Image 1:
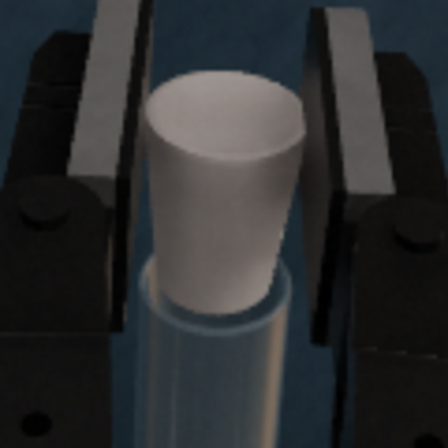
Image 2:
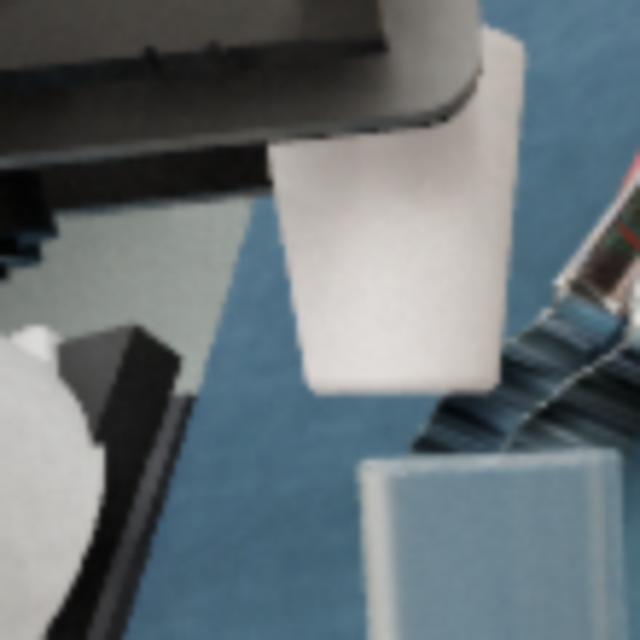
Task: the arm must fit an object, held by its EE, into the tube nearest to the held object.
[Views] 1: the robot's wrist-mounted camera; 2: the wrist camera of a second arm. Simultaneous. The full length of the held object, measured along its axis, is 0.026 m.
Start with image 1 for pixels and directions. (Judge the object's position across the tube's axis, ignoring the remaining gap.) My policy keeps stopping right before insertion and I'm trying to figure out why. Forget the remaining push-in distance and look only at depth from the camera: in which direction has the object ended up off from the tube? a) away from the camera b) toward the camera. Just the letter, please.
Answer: b
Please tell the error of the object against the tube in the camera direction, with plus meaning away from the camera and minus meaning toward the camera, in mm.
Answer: -6.6 mm
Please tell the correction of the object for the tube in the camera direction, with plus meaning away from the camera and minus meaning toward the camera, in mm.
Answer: +6.6 mm
